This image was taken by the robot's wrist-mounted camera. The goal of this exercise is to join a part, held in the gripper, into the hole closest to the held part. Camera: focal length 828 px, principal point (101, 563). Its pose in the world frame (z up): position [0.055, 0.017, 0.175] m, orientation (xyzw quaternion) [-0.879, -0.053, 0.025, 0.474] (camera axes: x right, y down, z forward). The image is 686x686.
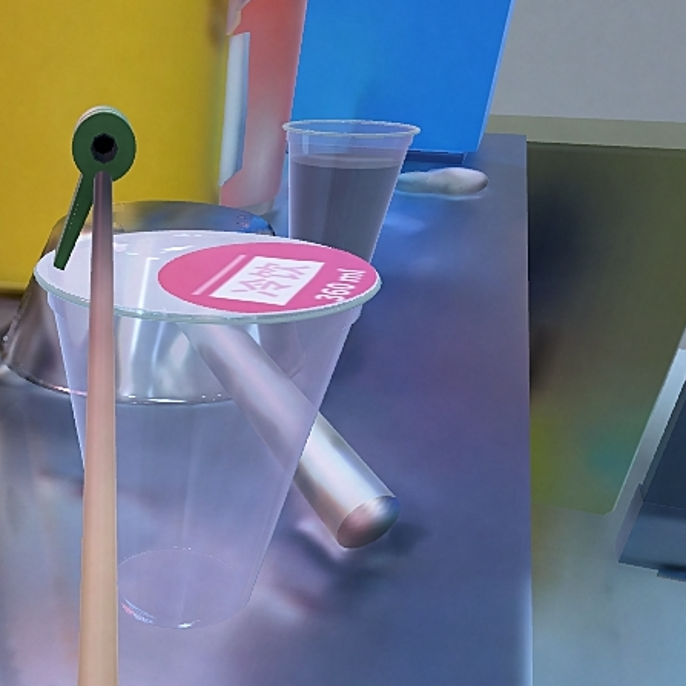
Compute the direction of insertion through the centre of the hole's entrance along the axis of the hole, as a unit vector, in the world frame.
[-0.13, 0.99, 0.00]
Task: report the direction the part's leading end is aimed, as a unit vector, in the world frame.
[-0.11, 0.94, 0.33]
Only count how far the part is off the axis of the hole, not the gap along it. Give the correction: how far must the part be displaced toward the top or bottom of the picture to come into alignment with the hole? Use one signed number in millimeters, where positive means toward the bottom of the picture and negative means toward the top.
-6 mm
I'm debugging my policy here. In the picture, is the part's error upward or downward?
Downward
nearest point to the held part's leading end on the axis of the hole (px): (104, 155)
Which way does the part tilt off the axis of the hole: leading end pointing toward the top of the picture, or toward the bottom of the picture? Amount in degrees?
20 degrees up
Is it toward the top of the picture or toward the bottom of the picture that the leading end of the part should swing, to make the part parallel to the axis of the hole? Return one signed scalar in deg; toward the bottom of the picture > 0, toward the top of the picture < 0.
20
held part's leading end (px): (103, 179)
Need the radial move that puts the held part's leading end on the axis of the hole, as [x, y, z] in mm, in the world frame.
[0.4, 0.1, 5.5]
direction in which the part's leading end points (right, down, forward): [0.01, -0.80, 0.60]
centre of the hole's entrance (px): (104, 148)
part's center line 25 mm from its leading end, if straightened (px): (104, 196)
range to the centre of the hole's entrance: 24.8 cm
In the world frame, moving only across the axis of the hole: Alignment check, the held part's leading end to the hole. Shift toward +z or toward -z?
+z
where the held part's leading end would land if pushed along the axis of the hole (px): (102, 171)
